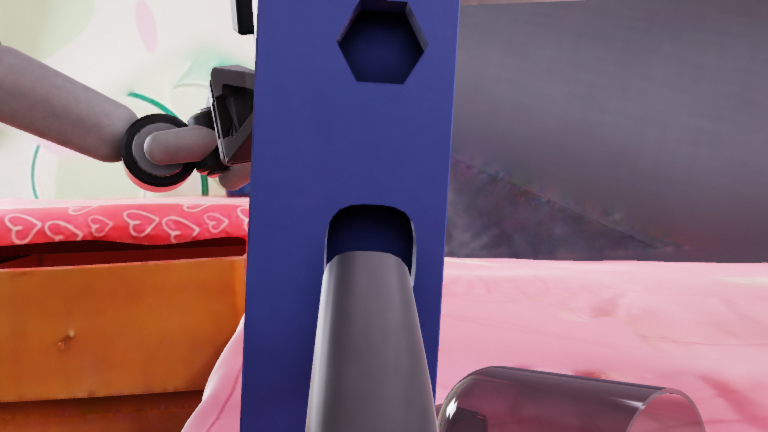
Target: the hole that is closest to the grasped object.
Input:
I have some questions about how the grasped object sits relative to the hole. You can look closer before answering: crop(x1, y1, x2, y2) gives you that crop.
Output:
crop(190, 142, 480, 432)
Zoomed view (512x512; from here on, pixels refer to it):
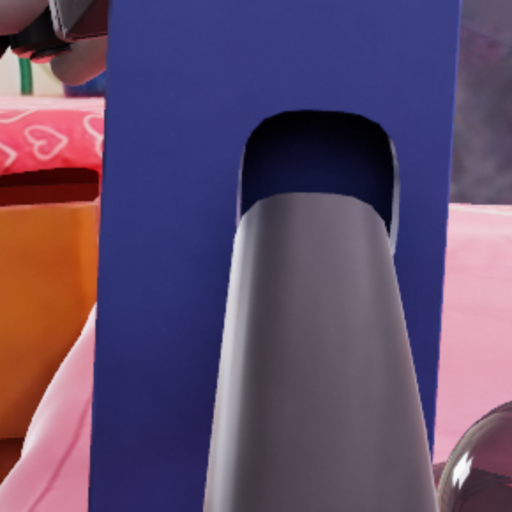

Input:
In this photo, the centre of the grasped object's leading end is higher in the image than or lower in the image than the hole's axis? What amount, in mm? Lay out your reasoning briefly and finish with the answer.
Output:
Leading end at (310, 276), hole at (318, 204)
Gap along the axis ≈ 12.1 mm
Pushed straight in, it lands at (309, 260)
Its miss has a component of 56.2 px toward the bottom of the picture
Scale that way ≈ 6.87 px/mm
Offset = 56.2 / 6.87 = 8.2 mm
So: Lower, 8.2 mm

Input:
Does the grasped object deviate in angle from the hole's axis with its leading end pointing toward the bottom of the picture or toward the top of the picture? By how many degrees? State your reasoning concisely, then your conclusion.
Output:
Leading end at (310, 276)
30 mm back along its center line: (314, 389)
If it were straight, that would be at (311, 329)
The difference has a component of 61.9 px toward the bottom of the picture
At about 8.95 px/mm, that's 61.9 / 8.95 = 6.9 mm
Its back end leans asin(6.9 / 30) = 13° that way, so its leading end points toward the top of the picture
So: Up, 13°

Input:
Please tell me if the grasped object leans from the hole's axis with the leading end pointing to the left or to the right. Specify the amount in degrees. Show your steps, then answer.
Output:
Leading end at (310, 276)
30 mm back along its center line: (314, 389)
If it were straight, that would be at (311, 329)
The difference has a component of 2.6 px to the right
At about 9.1 px/mm, that's 2.6 / 9.1 = 0.3 mm
Its back end leans asin(0.3 / 30) = 1° that way, so its leading end points to the left
So: Left, 1°
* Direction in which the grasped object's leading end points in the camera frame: [-0.04, -0.30, 0.95]
